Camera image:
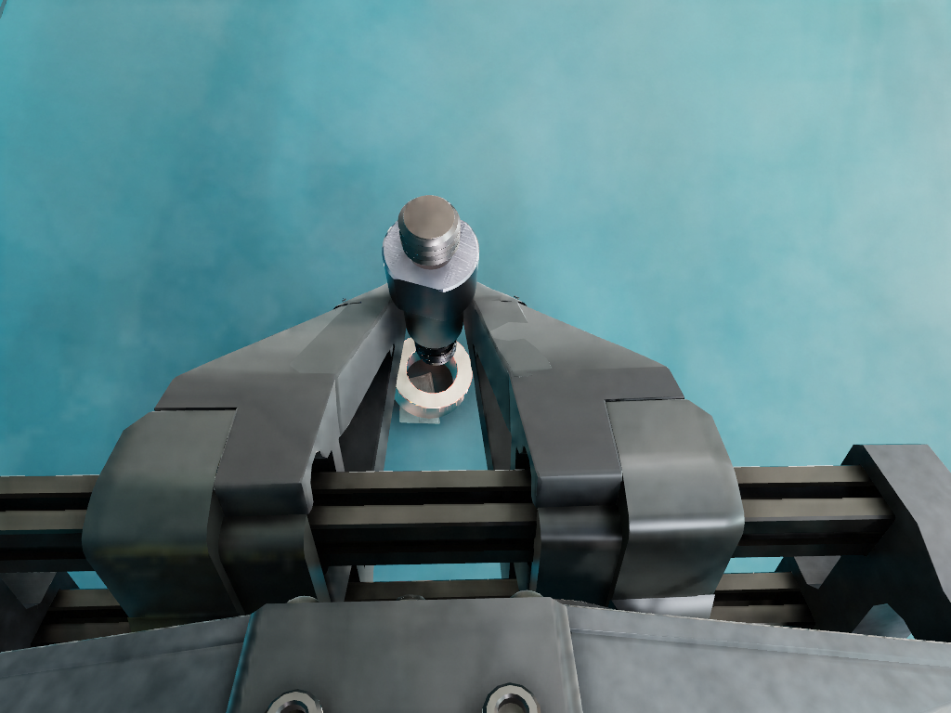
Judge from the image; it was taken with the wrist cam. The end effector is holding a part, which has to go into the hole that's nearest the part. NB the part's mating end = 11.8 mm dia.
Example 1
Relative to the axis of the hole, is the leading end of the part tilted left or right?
Right

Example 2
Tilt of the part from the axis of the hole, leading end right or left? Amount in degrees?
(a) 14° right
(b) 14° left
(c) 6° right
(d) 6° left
c

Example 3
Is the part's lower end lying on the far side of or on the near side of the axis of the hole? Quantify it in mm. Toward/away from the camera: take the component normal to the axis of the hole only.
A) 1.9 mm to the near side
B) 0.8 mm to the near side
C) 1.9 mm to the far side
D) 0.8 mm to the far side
C

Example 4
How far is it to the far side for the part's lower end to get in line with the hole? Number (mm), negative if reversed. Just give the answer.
-1.9

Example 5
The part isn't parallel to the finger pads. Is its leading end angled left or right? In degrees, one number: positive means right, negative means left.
-1

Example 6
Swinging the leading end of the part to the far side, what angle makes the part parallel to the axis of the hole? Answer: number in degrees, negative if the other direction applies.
-4

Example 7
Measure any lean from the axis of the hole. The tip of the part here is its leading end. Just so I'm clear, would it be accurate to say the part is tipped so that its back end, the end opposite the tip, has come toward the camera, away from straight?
Yes

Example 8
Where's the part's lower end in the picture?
[436, 348]

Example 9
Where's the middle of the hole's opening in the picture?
[432, 369]

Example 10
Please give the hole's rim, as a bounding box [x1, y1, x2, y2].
[406, 346, 457, 393]

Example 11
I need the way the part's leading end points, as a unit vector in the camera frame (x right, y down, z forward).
[-0.04, 0.35, 0.93]

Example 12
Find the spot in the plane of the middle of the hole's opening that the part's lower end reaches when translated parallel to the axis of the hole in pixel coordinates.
[432, 363]
